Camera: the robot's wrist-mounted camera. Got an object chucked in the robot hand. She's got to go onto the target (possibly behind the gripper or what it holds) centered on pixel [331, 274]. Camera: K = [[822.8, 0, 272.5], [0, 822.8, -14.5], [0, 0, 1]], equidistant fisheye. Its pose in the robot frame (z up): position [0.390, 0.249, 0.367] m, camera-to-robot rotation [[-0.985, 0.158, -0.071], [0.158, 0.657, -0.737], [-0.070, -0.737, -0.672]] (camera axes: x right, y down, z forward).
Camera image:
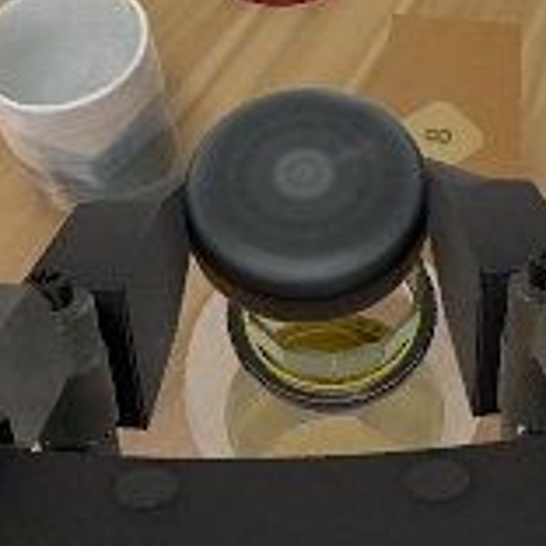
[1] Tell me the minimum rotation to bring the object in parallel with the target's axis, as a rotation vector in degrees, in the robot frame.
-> [0, -1, 0]

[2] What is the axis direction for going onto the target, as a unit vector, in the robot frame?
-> [0.00, 0.00, -1.00]

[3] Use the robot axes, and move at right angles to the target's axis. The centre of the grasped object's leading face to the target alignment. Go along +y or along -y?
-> +y

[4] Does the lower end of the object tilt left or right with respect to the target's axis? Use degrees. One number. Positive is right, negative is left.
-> 1

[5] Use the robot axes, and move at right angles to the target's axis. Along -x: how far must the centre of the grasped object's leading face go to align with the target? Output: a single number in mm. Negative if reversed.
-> 3.4

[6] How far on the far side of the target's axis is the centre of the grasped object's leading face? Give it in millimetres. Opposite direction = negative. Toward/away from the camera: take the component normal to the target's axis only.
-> 2.0
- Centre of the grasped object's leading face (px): [307, 217]
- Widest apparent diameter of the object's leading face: 240 px
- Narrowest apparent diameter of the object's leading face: 201 px
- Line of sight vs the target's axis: 27°
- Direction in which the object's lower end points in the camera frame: [0.08, 0.74, 0.67]
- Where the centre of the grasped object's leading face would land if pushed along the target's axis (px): [311, 265]
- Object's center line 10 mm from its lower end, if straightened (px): [305, 184]
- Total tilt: 1°
